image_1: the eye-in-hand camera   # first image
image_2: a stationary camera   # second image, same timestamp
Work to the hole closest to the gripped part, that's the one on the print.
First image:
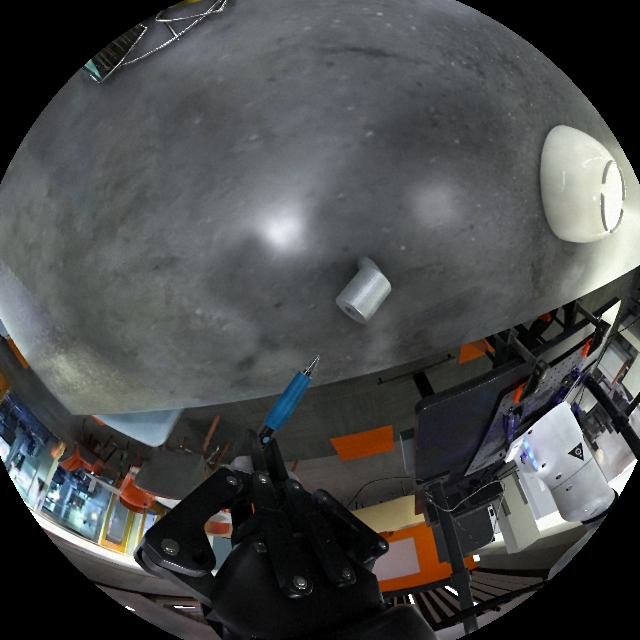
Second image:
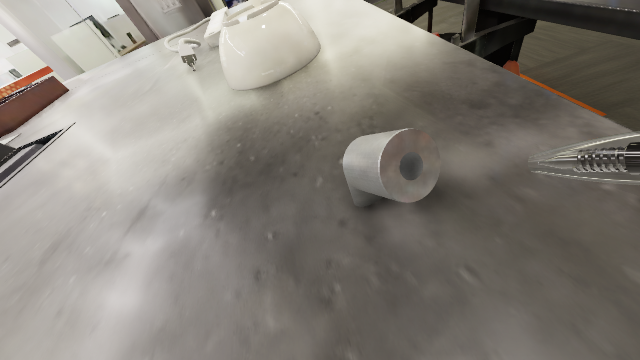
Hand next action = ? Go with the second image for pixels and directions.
Swing the gripped part's tail end 5 degrees toward the bottom of the picture and 3 degrees to the near side, pivoting on its leading end. Move the gripped part 2.1 mm toward the bottom of the picture and 1.2 mm to the far side. Then push it straight in.
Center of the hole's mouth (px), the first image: (350, 311)
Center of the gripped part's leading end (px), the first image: (318, 355)
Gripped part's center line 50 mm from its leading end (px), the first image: (275, 420)
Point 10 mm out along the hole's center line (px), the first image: (341, 323)
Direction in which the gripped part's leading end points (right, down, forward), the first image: [0.55, -0.83, 0.15]
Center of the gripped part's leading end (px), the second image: (533, 163)
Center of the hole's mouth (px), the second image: (411, 166)
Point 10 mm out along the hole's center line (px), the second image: (434, 167)
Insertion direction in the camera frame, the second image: [-0.31, -0.10, 0.95]
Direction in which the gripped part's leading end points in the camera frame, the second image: [-0.36, -0.01, 0.93]
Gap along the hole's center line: 35.1 mm
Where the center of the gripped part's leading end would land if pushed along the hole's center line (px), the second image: (409, 159)
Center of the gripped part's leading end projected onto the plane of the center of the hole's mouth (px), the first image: (353, 312)
